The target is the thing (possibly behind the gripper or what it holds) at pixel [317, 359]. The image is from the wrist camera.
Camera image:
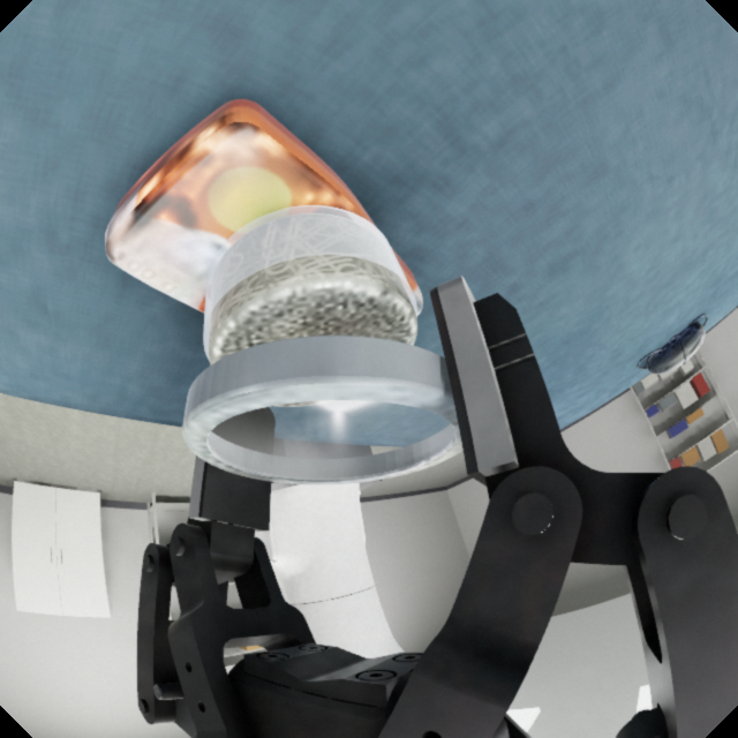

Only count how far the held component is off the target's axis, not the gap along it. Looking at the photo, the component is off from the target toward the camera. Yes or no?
Yes
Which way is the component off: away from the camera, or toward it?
toward
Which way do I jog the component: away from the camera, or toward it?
away
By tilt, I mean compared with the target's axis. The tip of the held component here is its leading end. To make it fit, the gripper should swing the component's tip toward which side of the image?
Left
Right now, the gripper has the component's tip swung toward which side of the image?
Right
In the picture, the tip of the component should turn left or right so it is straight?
left
